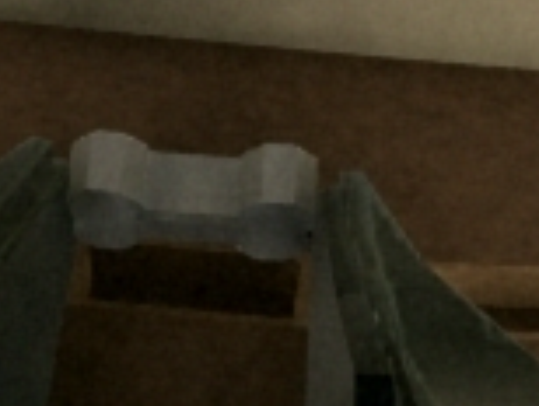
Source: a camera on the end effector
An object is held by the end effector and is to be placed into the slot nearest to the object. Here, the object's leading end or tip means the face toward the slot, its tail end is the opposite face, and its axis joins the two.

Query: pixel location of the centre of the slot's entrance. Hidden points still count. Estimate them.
(191, 278)
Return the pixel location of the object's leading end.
(191, 224)
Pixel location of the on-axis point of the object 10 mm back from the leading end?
(192, 193)
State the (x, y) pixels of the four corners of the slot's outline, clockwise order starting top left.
(89, 237), (301, 258), (298, 319), (77, 297)
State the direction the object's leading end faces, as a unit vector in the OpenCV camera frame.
[-0.08, 0.62, 0.78]
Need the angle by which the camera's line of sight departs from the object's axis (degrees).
24
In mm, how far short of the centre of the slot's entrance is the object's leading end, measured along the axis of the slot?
15.0 mm
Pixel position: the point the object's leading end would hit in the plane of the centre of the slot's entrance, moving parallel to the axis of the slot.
(190, 281)
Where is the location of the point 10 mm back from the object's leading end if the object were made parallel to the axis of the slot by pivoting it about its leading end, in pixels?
(193, 182)
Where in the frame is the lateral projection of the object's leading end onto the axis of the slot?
(193, 222)
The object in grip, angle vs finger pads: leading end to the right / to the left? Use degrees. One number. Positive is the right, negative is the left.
-1
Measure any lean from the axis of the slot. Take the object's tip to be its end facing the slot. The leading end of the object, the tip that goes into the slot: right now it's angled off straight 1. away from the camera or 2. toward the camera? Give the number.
1
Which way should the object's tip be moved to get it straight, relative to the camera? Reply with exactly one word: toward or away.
toward
